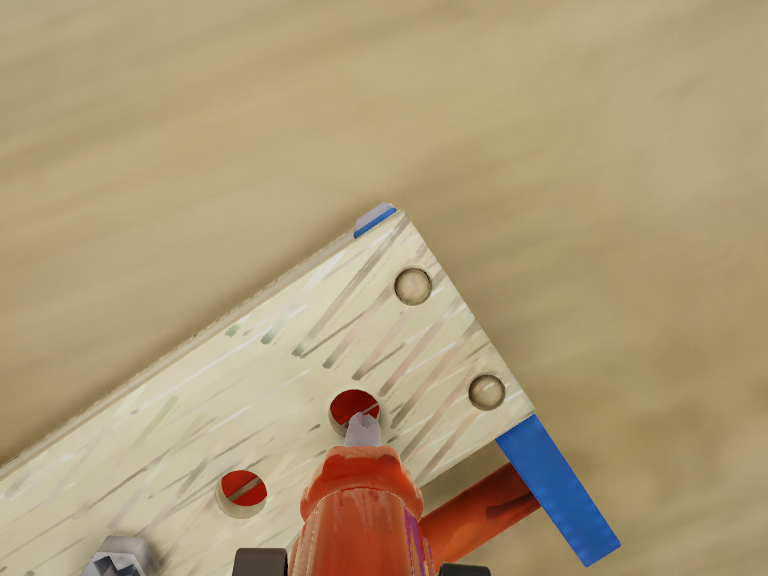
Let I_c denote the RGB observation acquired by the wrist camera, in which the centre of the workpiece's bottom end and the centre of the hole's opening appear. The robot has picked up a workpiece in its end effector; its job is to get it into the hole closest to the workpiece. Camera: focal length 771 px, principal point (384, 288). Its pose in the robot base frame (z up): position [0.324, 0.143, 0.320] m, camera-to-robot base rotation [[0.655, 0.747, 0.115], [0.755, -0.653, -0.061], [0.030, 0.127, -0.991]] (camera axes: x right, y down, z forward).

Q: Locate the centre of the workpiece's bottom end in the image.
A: (362, 419)
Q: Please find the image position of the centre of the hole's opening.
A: (354, 414)
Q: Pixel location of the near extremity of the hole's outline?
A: (354, 389)
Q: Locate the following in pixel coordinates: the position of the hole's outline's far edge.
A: (354, 439)
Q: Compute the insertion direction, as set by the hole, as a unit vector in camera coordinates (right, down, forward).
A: [-0.03, -0.13, 0.99]
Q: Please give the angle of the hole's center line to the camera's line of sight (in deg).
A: 17°
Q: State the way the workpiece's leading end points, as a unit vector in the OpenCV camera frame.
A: [-0.03, -0.13, 0.99]
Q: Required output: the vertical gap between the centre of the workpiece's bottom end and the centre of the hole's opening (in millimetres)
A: 0 mm
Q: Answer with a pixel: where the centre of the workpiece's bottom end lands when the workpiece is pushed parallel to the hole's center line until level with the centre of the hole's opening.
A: (362, 419)
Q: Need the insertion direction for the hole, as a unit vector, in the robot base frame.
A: [0.00, 0.00, -1.00]
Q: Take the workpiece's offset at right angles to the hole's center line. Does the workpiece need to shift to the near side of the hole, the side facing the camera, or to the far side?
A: near
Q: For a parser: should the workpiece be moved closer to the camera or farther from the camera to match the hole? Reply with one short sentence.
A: It should be moved closer to the camera.
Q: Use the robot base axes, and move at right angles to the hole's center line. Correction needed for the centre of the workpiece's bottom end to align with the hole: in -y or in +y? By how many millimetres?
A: -y, 1 mm
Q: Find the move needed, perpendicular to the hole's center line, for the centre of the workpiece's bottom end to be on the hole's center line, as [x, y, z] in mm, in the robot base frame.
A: [-2.6, -0.7, 0.0]
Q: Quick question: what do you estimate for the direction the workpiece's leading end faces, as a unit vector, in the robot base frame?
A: [0.00, 0.00, -1.00]
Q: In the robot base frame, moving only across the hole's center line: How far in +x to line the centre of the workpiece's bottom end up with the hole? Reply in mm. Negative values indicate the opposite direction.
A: -3
